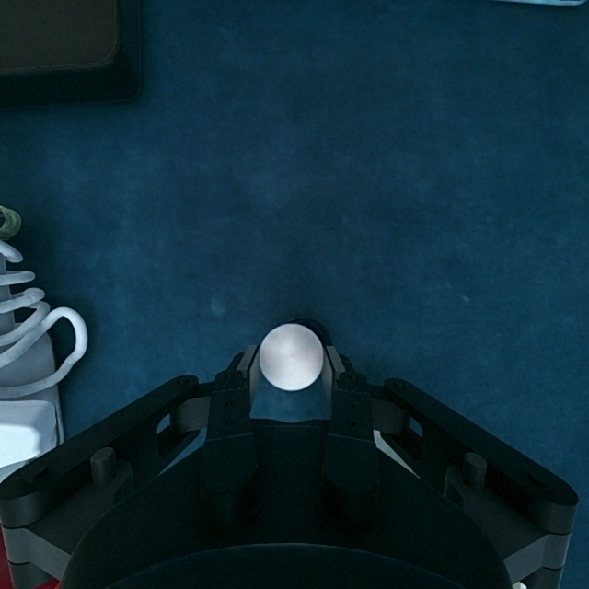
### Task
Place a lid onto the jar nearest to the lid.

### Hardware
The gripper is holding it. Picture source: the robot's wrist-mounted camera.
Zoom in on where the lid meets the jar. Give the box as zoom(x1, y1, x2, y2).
zoom(220, 270, 380, 430)
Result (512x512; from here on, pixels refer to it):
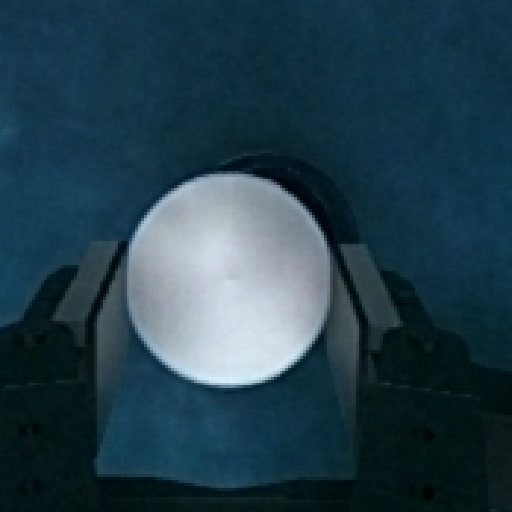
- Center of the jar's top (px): [269, 253]
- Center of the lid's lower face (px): [229, 270]
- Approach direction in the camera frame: [0.00, 0.08, 1.00]
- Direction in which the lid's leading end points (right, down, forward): [-0.01, 0.09, 1.00]
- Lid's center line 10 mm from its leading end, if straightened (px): [228, 278]
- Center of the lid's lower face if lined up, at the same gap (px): [269, 255]
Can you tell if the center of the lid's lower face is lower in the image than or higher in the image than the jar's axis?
Lower
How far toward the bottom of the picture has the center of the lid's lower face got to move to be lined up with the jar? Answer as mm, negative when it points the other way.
-3
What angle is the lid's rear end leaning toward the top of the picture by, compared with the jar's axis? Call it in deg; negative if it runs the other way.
1
